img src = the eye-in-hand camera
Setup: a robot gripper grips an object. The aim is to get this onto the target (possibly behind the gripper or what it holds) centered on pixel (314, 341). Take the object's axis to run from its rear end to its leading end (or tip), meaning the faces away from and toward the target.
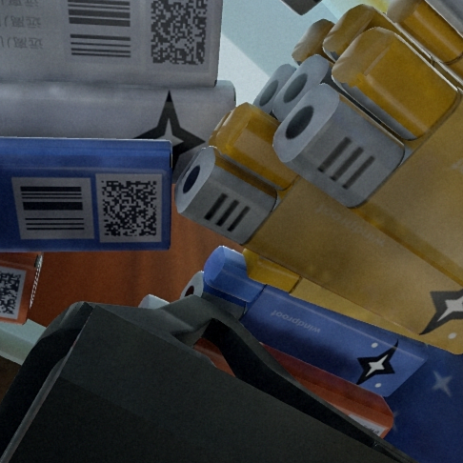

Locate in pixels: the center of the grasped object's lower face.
[250, 374]
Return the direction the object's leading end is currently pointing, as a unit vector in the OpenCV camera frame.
[-0.12, -0.29, 0.95]
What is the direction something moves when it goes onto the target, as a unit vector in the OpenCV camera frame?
[-0.10, -0.45, 0.89]
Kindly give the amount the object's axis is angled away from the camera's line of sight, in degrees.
43.1 degrees
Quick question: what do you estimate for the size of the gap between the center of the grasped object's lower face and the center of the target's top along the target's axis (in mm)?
5 mm
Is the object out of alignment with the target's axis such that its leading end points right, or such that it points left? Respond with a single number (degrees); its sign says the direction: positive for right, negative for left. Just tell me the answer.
-3.5
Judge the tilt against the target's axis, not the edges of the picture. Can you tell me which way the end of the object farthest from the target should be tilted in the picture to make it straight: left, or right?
Left
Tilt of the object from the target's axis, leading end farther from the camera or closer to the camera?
farther
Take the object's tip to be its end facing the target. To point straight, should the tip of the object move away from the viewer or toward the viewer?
toward
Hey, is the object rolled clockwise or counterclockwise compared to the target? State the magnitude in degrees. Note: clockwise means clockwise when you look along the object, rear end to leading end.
counterclockwise, 0.1 degrees
